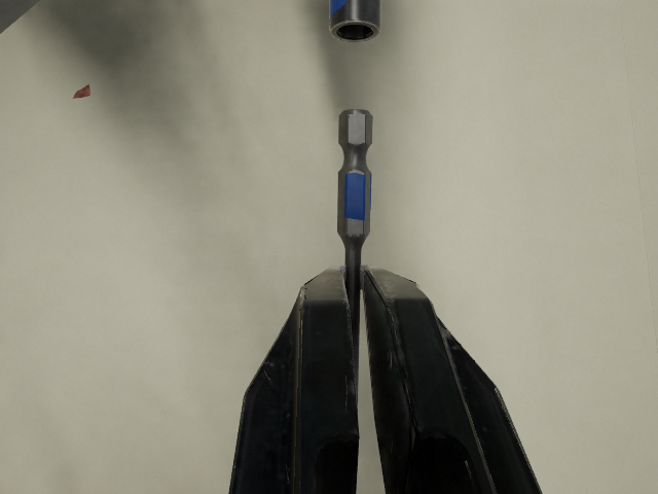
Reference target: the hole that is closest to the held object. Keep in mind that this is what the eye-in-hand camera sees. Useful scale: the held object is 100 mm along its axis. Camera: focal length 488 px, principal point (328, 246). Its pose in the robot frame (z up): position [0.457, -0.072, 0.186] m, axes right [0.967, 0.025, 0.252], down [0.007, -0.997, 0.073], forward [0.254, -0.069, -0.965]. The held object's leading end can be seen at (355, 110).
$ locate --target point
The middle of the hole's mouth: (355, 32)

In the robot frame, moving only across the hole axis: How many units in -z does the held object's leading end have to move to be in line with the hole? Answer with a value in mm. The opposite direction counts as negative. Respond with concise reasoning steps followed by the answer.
Move right ≈ -0.4 mm, along [0.95, 0.01, 0.30]
Move away from the camera ≈ -2.8 mm, along [0.30, -0.04, -0.95]
z: -0.4 × 0.3 + -2.8 × -0.95 = 2.5 mm
=> -2.5
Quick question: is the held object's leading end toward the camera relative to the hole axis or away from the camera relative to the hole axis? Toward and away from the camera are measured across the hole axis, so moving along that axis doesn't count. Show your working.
Leading end at (355, 110), hole at (355, 32)
Gap along the axis ≈ 14.9 mm
Pushed straight in, it lands at (357, 37)
Its miss has a component of 5.5 px away from the camera
Scale that way ≈ 1.99 px/mm
Offset = 5.5 / 1.99 = 2.8 mm
=> away
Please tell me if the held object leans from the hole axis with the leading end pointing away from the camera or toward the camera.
toward
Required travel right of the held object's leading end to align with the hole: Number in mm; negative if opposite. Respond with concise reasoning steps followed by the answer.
Leading end at (355, 110), hole at (355, 32)
Gap along the axis ≈ 14.9 mm
Pushed straight in, it lands at (357, 37)
Its miss has a component of 2.1 px right
Scale that way ≈ 4.9 px/mm
Offset = 2.1 / 4.9 = 0.4 mm
=> -0.4
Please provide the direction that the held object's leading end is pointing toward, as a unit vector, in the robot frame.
[-0.04, 1.00, 0.08]
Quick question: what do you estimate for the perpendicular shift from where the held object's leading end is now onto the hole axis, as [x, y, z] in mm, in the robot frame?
[-1.2, 0.1, 2.5]
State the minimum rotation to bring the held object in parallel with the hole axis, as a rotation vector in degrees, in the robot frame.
[-7, 0, -2]
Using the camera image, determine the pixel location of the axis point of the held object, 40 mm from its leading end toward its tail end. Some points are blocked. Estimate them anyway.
(352, 297)
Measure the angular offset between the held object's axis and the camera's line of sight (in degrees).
84 degrees
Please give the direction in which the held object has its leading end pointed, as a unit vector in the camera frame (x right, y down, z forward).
[0.01, -0.99, -0.16]
